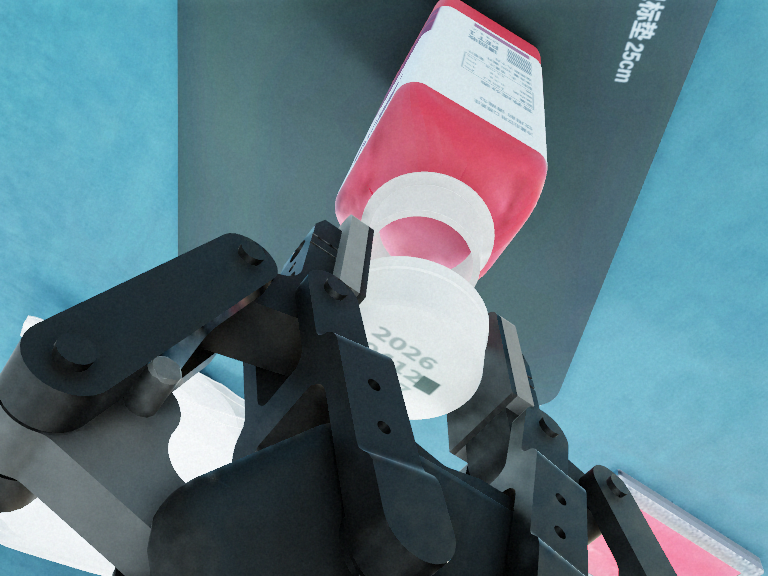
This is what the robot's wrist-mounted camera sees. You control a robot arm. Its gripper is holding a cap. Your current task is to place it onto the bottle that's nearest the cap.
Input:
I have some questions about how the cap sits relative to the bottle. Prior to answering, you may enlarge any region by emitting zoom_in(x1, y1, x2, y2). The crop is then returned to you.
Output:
zoom_in(310, 150, 560, 400)
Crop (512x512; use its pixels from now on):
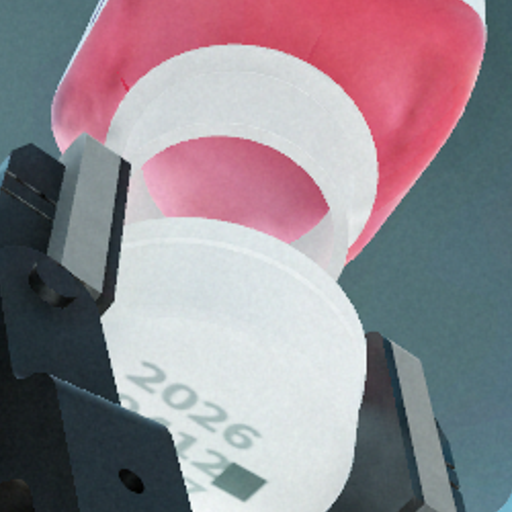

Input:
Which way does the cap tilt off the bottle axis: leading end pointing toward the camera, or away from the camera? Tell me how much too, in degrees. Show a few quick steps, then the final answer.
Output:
Leading end at x=201, y=345
10 mm back along its center line: x=189, y=402
If it were straight, that would be at x=191, y=395
The difference has a component of 8.3 px away from the camera
At about 6.66 px/mm, that's 8.3 / 6.66 = 1.2 mm
Its back end leans asin(1.2 / 10) = 7° that way, so its leading end points toward the camera
So: toward, 7 degrees
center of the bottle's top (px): x=224, y=233
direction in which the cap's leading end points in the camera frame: [0.18, -0.64, 0.75]
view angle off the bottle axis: 32 degrees
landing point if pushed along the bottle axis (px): x=226, y=234
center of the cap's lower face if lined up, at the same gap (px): x=199, y=344
